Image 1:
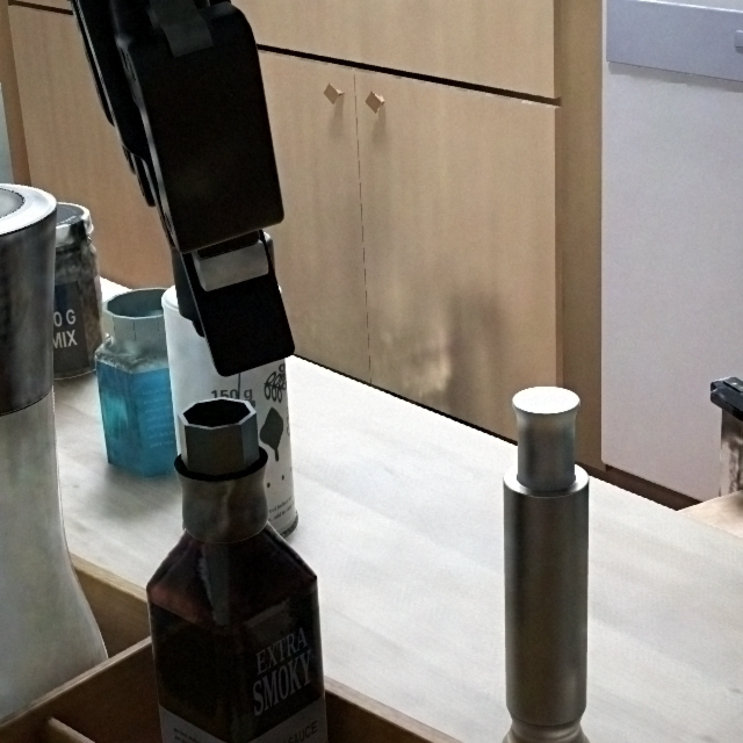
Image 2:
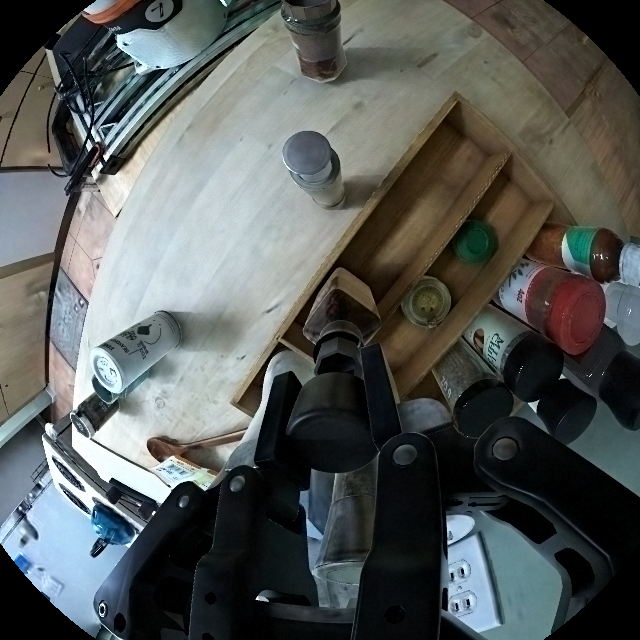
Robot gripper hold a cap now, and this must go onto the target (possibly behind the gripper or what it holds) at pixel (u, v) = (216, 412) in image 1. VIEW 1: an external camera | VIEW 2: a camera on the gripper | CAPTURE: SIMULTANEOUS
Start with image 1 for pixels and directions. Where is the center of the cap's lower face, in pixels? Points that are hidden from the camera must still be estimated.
(228, 306)
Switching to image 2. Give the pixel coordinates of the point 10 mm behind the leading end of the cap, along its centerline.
(335, 426)
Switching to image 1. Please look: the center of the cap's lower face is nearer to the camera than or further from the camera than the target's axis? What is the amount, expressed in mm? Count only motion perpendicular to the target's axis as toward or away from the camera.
2.1 mm nearer
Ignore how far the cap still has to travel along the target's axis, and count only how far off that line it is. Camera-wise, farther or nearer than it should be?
Nearer
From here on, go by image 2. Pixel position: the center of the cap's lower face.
(337, 406)
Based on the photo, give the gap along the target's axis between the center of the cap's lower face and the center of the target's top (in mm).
32.2
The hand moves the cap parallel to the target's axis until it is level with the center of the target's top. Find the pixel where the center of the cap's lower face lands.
(340, 360)
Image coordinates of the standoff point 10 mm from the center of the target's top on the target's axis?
(337, 384)
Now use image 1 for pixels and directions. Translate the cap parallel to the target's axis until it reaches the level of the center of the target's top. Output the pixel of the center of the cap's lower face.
(236, 414)
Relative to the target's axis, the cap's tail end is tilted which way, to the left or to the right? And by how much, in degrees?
1° left
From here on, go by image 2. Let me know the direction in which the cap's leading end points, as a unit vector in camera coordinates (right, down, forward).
[0.11, -0.35, 0.93]
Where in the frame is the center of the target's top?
(338, 371)
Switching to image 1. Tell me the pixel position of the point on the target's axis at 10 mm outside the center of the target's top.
(213, 380)
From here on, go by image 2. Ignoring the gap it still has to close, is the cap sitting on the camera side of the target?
Yes
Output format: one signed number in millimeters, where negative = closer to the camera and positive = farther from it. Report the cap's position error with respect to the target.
-5.9
